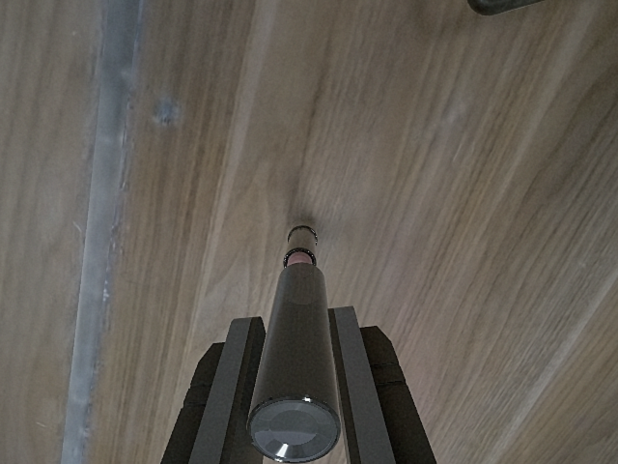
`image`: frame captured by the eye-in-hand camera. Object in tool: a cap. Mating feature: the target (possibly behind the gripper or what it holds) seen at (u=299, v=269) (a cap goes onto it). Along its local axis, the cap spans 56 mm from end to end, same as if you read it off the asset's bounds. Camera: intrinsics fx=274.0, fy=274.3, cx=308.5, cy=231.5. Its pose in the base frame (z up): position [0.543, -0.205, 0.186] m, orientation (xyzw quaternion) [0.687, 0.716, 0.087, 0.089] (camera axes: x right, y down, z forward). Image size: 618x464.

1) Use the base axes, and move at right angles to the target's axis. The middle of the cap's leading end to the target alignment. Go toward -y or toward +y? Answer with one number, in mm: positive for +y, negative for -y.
-1.8
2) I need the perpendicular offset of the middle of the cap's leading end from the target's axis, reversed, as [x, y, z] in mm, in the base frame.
[1.7, -1.8, 0.0]
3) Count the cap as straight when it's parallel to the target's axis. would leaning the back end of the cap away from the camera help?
no
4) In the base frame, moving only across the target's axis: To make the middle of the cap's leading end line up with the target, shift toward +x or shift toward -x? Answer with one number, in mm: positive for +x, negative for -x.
1.7
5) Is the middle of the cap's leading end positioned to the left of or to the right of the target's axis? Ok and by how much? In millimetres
Right, 1.7 mm
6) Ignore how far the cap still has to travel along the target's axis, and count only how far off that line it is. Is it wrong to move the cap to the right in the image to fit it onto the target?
Yes
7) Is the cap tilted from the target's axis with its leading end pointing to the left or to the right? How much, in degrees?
Left, 1°
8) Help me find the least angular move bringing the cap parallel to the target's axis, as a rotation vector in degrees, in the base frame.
[1, -4, 0]
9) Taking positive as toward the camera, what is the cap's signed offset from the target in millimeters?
+1.8 mm
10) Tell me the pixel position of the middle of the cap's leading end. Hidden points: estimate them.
(301, 284)
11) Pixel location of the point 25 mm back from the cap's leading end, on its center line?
(299, 326)
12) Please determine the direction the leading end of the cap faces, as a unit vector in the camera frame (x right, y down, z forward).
[0.00, -0.32, 0.95]
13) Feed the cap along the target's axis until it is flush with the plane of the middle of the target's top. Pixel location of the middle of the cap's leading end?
(303, 265)
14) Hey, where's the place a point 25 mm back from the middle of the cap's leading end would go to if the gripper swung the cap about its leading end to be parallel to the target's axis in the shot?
(298, 320)
